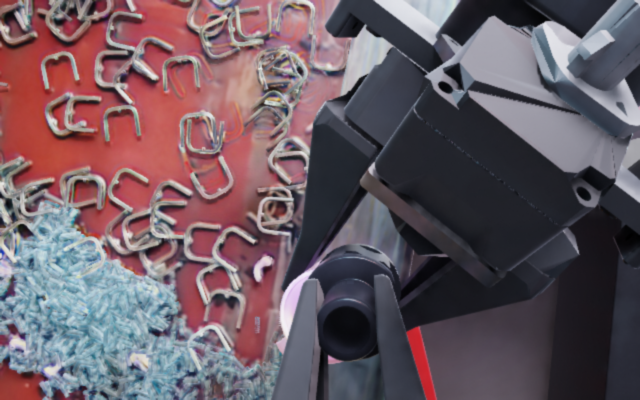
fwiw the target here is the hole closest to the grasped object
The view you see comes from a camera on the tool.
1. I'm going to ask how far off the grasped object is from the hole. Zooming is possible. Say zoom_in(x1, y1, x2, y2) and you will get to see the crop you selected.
zoom_in(260, 170, 490, 400)
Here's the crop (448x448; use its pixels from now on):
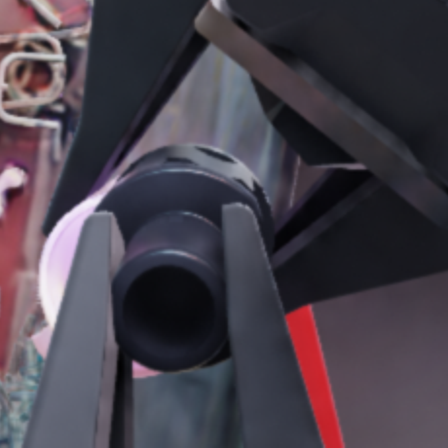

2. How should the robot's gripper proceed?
Swing the grasped object's tail end 3 degrees up in the image, pivoting on its leading end. Shift the grasped object 9.7 mm left and 9.9 mm down in the image. Then push it straight in.

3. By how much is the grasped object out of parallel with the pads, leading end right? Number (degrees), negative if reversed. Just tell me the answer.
0
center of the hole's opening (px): (130, 284)
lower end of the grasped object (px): (187, 227)
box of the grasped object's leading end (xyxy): [103, 142, 273, 311]
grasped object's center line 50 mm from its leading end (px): (170, 305)
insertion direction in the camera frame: [0.11, 0.03, 0.99]
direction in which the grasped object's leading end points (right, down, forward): [0.11, -0.02, 0.99]

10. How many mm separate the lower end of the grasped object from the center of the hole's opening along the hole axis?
Unclear from nearly end-on: about 0 to 10 mm. A look from the side would settle it.
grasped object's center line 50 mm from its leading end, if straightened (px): (168, 282)
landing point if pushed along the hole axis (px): (188, 224)
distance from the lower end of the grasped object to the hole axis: 13.8 mm
